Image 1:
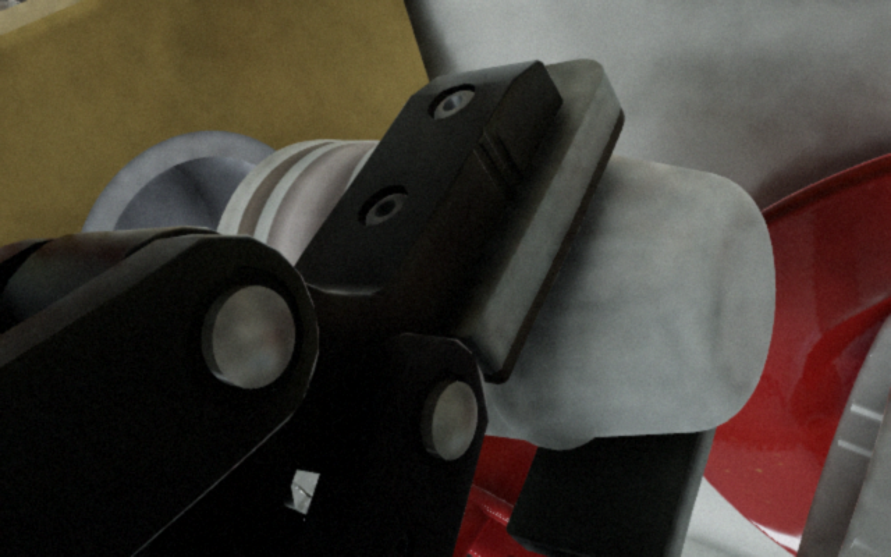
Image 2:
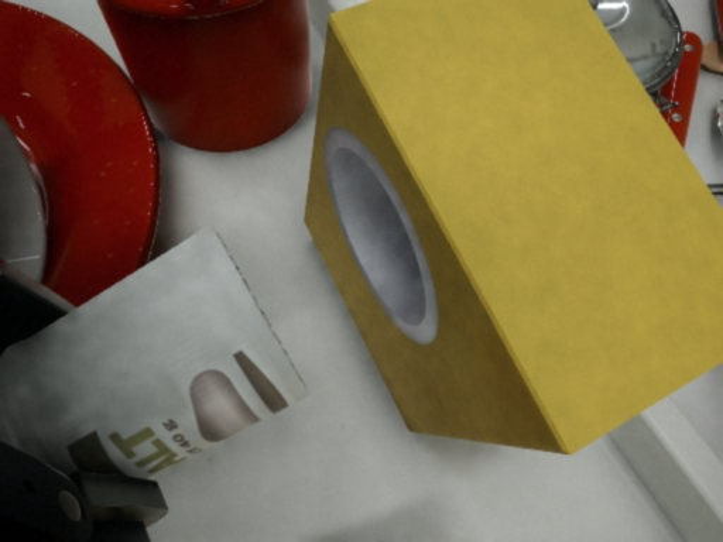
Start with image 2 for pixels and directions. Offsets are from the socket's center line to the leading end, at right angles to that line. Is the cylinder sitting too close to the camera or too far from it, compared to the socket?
Too far
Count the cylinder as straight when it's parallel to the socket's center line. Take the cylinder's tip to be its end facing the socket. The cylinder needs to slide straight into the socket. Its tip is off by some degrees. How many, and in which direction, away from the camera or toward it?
3 degrees, toward the camera.
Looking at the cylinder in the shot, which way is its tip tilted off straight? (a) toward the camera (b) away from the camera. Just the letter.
a
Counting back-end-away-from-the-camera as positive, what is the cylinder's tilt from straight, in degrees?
3 degrees
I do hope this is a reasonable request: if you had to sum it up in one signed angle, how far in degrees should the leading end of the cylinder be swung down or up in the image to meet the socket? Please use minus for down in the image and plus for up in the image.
-5°
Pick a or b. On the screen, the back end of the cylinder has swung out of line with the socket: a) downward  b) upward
a
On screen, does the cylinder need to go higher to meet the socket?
Yes
